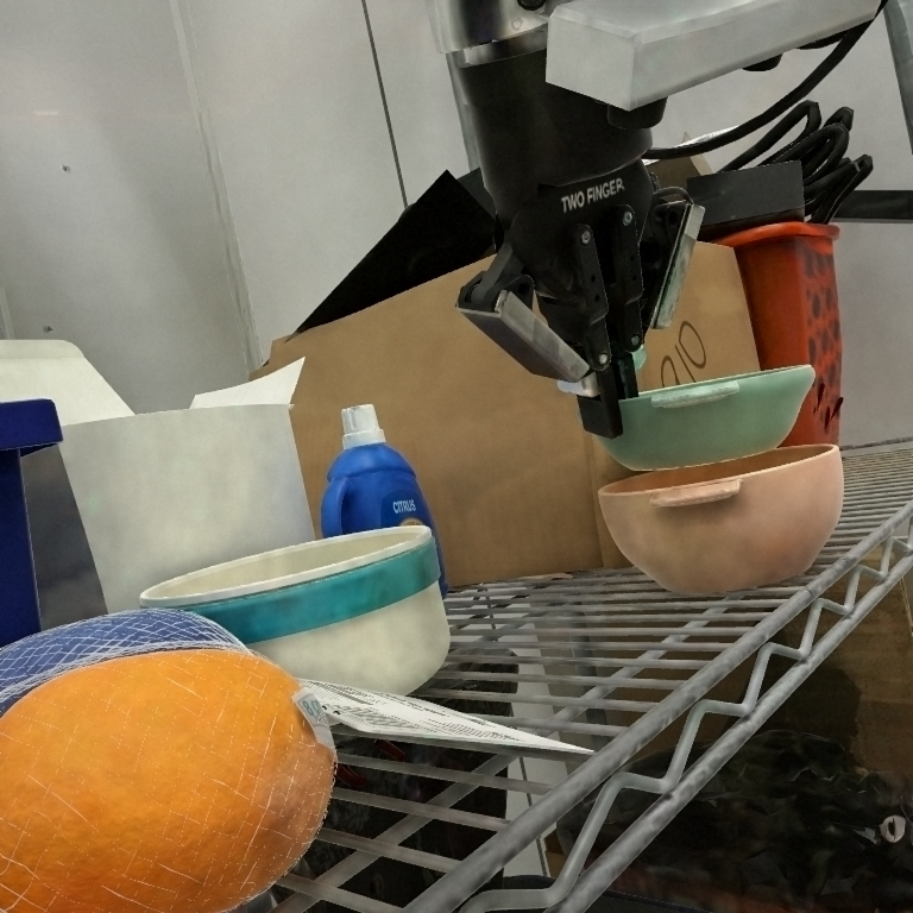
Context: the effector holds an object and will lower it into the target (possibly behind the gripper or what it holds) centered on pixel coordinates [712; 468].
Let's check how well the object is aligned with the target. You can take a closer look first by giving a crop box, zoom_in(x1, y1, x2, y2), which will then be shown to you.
zoom_in(500, 250, 880, 630)
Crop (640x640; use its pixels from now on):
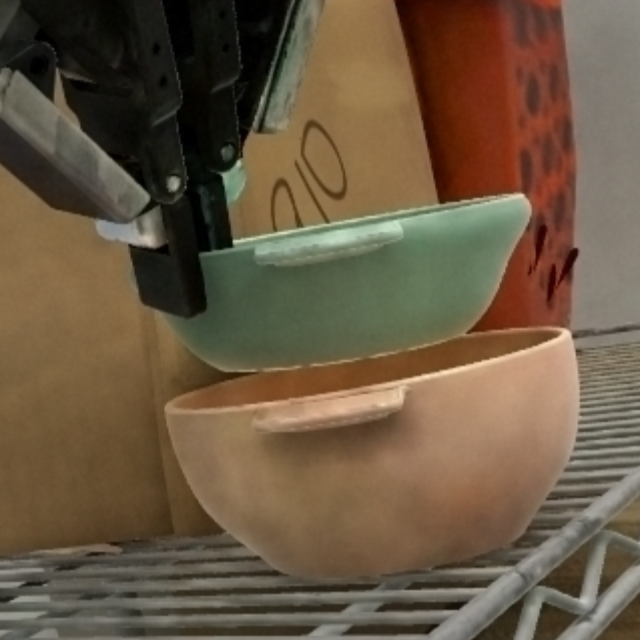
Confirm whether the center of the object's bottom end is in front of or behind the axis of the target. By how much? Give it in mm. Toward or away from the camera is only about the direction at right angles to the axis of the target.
Can't tell exactly from this view: somewhere between 3.0 mm behind and 31.0 mm behind. I'd look again from closer, or from another side.
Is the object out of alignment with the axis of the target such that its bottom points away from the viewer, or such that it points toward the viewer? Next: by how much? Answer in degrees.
2 degrees away
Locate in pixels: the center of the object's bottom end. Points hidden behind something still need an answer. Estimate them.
(340, 348)
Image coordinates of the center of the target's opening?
(357, 368)
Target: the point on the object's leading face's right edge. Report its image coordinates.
(474, 328)
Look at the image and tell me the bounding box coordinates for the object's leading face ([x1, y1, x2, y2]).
[213, 325, 474, 373]
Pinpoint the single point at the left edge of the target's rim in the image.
(170, 402)
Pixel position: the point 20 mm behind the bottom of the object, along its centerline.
(329, 286)
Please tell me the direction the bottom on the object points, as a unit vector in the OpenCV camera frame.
[0.18, 0.98, 0.05]
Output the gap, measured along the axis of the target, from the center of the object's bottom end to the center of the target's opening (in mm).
6.0
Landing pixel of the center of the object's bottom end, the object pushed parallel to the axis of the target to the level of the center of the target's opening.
(344, 367)
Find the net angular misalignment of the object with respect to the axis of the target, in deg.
3
